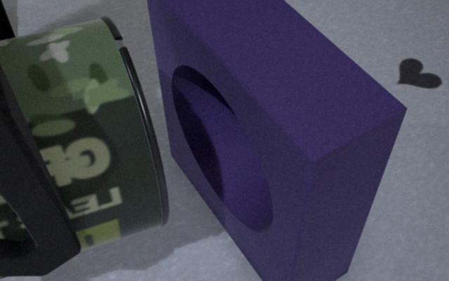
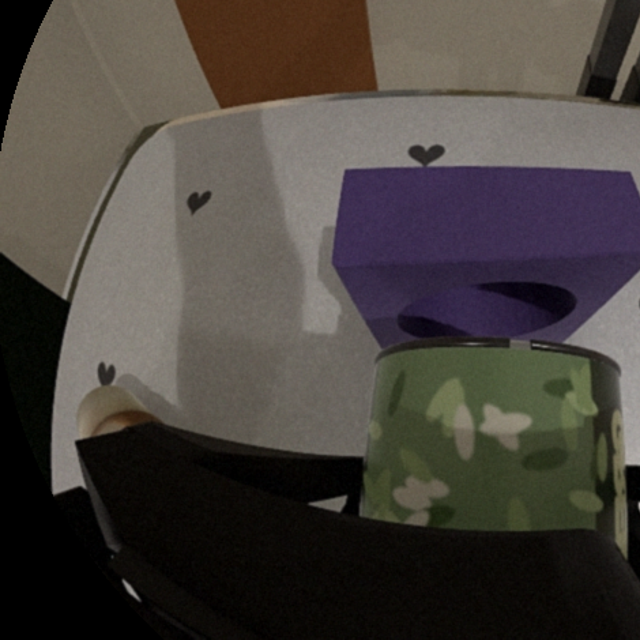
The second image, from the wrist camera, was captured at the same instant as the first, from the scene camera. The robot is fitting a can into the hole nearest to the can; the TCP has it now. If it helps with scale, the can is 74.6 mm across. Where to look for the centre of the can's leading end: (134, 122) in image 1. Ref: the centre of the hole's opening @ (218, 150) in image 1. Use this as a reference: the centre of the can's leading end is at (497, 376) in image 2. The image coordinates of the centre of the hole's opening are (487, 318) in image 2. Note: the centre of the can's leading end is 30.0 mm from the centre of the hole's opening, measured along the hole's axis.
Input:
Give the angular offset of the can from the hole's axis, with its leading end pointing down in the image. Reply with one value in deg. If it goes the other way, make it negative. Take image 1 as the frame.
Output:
10

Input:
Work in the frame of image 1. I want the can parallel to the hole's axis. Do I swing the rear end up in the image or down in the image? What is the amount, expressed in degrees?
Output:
10° down
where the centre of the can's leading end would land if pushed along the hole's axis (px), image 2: (485, 287)
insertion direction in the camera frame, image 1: [0.84, -0.44, 0.32]

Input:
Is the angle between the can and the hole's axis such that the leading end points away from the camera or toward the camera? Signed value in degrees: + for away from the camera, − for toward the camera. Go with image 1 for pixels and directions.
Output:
-3

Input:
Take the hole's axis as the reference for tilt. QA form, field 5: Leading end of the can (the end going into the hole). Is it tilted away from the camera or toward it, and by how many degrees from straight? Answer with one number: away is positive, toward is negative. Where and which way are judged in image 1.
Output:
-3°
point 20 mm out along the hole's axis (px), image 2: (493, 365)
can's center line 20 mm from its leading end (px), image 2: (495, 440)

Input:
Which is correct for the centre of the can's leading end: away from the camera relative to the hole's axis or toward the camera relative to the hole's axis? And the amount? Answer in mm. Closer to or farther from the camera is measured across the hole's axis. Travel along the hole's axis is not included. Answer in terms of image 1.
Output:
24.0 mm toward

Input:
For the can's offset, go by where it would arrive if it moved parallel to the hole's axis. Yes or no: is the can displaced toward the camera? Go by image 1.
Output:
Yes
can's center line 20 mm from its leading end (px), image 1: (76, 138)
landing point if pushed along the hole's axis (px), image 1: (209, 87)
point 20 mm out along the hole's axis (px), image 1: (175, 173)
